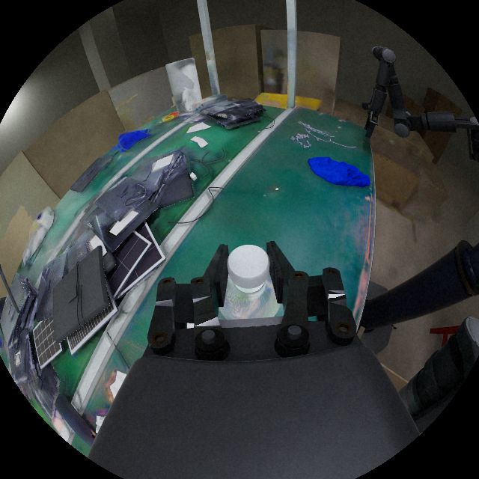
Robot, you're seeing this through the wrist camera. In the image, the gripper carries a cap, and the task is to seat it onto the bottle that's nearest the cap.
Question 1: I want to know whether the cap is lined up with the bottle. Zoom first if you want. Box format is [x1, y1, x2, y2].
[190, 210, 290, 310]
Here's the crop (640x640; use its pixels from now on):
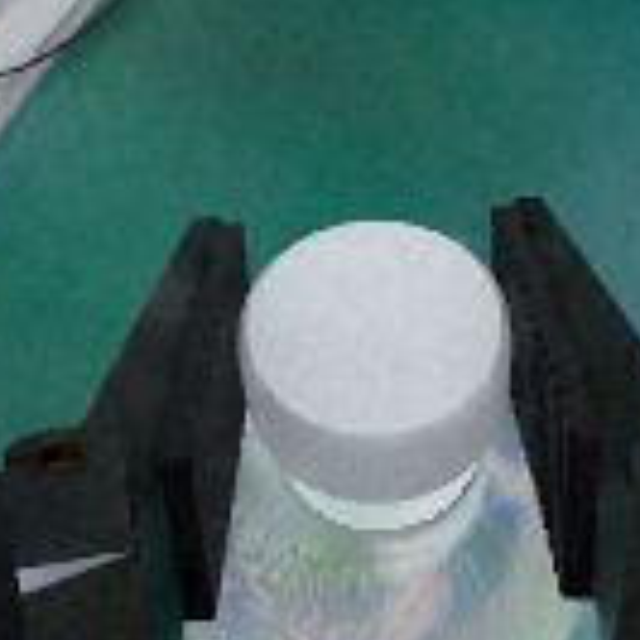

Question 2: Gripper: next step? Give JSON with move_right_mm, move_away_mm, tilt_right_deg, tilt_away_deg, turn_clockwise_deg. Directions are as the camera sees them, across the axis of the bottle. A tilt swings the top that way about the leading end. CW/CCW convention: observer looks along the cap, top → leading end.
{"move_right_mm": -0.2, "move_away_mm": -1.7, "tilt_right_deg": -1, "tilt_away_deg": -9, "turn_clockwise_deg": 0}

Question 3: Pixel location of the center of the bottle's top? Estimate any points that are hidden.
(380, 432)

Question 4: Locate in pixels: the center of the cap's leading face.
(377, 388)

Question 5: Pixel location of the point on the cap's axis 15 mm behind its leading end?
(374, 330)

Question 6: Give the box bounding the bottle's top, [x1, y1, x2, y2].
[280, 340, 481, 530]

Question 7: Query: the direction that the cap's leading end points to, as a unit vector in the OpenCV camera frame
[0.07, 0.63, 0.77]

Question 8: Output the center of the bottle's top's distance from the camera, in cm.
17.5 cm

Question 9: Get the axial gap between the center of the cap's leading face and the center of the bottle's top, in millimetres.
13.7 mm

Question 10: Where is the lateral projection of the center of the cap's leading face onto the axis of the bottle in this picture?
(377, 400)

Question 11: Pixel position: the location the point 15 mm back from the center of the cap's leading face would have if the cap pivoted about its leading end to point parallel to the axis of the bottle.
(373, 346)

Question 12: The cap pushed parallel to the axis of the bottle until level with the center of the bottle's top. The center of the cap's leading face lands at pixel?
(380, 421)

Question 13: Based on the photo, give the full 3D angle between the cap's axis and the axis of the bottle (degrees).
9 deg

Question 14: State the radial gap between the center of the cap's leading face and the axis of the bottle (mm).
1.7 mm
